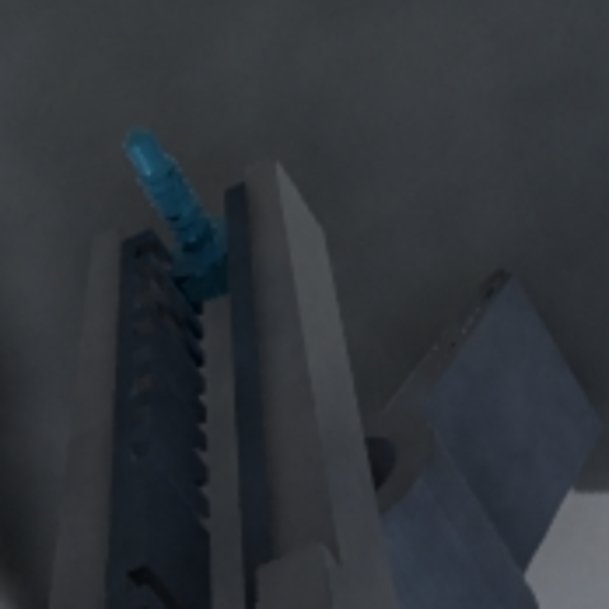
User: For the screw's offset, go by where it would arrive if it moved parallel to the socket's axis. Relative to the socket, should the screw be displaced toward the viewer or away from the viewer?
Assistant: Toward the viewer
